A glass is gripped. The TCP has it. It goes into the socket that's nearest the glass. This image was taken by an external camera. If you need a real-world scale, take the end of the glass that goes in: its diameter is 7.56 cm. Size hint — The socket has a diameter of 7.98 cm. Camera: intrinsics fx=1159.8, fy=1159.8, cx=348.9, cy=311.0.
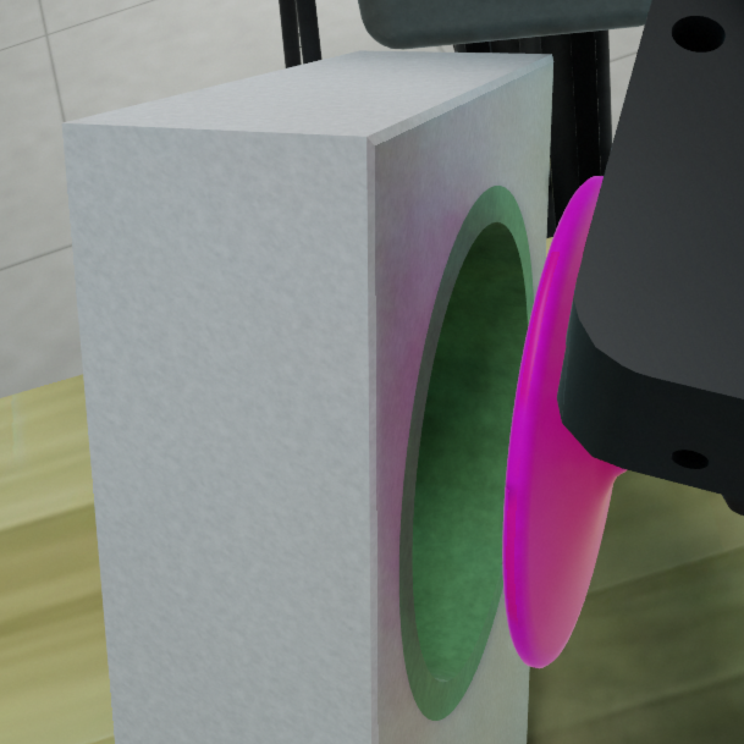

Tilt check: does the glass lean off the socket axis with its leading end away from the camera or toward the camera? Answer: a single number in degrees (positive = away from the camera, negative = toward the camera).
3

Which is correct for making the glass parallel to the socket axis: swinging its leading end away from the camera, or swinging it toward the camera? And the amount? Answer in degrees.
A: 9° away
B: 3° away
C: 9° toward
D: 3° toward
D

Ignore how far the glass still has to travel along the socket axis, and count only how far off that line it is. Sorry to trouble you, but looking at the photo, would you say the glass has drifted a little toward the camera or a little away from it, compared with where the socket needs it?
toward

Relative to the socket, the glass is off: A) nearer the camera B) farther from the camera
A

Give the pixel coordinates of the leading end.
(568, 418)

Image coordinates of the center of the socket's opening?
(479, 448)

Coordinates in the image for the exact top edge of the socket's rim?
(506, 226)

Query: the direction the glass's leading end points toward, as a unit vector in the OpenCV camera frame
[-0.92, -0.11, 0.38]

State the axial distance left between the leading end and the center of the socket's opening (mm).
17.7 mm

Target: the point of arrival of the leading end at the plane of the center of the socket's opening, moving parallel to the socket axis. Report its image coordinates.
(458, 405)
